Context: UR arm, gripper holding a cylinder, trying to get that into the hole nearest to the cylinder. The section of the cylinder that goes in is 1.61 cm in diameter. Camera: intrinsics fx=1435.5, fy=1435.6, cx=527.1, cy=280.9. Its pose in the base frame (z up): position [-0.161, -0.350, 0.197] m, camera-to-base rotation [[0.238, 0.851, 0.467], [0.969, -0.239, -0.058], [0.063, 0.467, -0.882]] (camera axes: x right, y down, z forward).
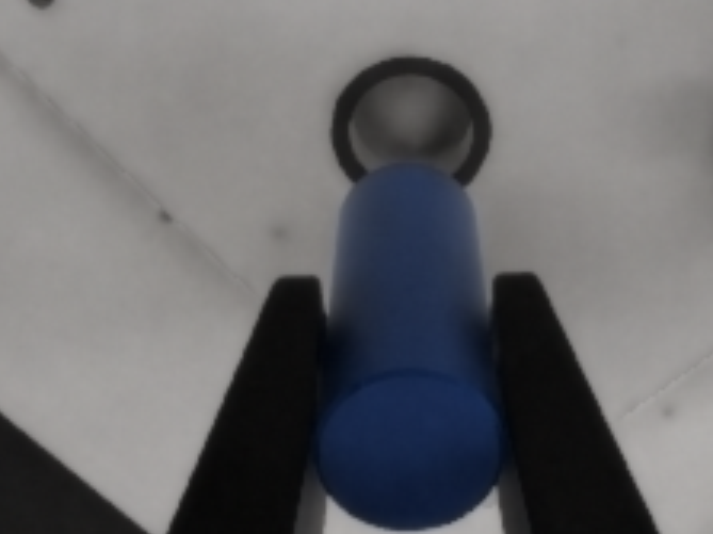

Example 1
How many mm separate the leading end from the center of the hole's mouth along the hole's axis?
32.2 mm
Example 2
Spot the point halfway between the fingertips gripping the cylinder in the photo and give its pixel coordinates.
(398, 297)
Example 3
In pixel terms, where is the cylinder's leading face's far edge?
(406, 289)
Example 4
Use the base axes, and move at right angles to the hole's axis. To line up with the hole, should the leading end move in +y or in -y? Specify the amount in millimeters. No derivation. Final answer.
-y, 0.3 mm
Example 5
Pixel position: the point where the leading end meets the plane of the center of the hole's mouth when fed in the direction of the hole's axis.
(410, 122)
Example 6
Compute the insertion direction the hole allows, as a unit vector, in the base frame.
[0.00, 0.00, -1.00]
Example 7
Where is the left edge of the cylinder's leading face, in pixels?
(337, 224)
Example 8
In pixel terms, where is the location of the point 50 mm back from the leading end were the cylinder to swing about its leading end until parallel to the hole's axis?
(401, 481)
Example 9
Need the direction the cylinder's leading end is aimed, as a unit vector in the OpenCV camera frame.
[-0.09, -0.41, 0.91]
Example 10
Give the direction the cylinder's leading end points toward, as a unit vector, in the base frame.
[0.05, -0.04, -1.00]
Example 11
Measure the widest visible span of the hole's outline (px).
124 px
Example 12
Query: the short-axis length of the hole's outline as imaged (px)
114 px
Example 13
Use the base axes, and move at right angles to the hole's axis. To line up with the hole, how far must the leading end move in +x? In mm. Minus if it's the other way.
+1.5
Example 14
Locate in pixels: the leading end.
(407, 226)
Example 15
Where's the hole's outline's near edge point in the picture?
(412, 74)
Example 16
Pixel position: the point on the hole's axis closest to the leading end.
(408, 237)
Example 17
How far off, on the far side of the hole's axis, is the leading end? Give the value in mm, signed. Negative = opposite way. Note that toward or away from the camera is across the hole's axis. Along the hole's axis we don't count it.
-1.5
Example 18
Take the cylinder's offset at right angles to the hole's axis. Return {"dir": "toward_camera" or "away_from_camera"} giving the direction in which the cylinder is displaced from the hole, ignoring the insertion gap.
{"dir": "toward_camera"}
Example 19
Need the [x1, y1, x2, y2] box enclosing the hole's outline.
[349, 75, 472, 189]
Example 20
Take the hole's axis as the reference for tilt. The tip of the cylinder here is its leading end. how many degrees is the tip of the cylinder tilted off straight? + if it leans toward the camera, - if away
-3°
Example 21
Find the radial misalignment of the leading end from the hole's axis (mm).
1.5 mm
